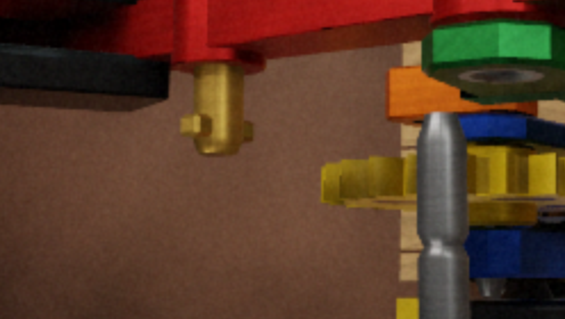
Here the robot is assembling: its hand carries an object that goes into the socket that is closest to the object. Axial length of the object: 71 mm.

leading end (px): (441, 114)
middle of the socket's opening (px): (501, 75)
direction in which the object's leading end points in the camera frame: [-0.02, -0.99, 0.12]
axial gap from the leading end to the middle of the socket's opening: 5.7 mm
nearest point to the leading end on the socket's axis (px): (501, 115)
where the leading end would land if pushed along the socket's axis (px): (441, 73)
